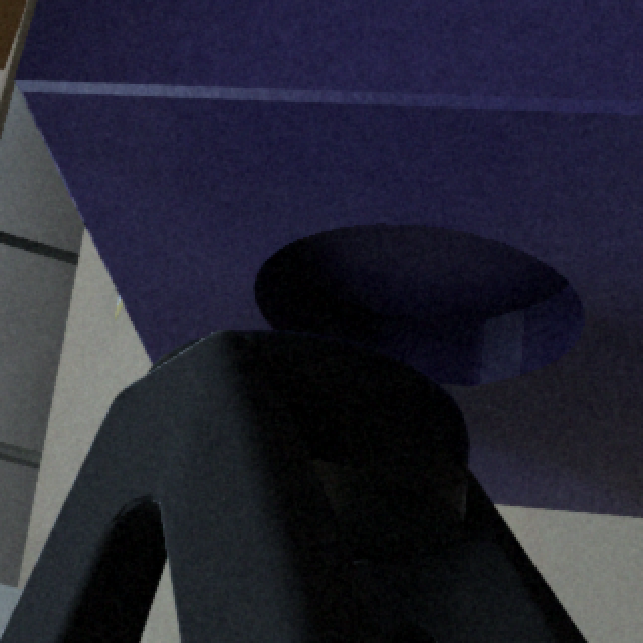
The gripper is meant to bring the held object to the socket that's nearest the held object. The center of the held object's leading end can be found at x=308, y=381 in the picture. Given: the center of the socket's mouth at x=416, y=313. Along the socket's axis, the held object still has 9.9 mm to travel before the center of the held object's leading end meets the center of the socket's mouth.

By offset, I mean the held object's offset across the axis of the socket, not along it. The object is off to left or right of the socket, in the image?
Left
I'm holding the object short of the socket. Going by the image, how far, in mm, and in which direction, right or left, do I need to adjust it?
9 mm, right
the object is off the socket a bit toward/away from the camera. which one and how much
toward, 3 mm
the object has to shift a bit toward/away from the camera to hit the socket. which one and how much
away, 3 mm
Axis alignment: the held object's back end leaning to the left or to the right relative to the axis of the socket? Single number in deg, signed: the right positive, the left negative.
0
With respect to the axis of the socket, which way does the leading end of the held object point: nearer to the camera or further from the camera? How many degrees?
1 degree nearer
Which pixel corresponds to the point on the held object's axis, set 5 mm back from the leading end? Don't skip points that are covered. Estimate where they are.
x=300, y=432
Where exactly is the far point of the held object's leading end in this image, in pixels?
x=305, y=435
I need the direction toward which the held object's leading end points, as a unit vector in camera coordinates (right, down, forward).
[0.16, -0.89, 0.42]
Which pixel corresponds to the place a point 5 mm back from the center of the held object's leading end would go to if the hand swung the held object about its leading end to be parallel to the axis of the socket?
x=300, y=432
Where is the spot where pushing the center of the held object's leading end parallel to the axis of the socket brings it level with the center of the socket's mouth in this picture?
x=322, y=285
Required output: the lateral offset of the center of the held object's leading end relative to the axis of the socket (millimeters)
10
